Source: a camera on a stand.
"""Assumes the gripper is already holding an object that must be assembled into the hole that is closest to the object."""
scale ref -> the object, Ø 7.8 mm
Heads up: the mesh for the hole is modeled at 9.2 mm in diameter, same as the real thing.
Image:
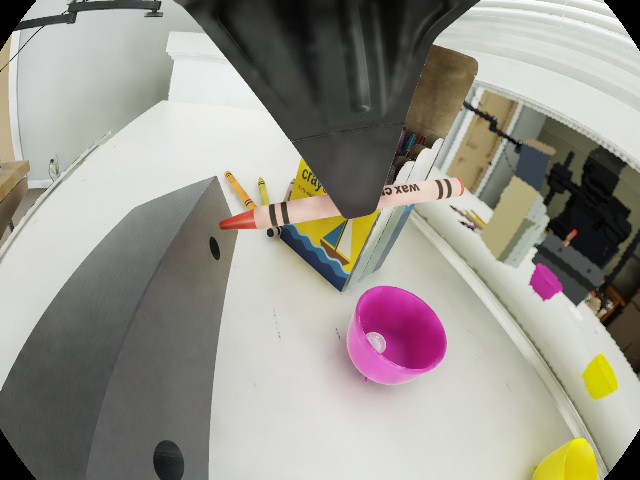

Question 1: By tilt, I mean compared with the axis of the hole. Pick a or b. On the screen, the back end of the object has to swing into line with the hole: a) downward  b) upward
b
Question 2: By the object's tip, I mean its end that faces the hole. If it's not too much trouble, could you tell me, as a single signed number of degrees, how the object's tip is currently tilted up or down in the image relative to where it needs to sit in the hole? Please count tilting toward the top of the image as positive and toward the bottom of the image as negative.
+5°
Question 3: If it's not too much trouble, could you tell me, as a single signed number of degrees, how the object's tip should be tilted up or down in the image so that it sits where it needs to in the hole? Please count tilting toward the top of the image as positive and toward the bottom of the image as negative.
-5°
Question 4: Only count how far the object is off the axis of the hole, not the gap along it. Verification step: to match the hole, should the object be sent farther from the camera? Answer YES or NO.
YES
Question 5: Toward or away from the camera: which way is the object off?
Toward the camera
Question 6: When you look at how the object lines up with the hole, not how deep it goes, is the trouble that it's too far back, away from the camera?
No
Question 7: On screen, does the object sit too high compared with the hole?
Yes
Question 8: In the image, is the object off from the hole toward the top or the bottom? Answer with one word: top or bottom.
top
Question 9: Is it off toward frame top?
Yes
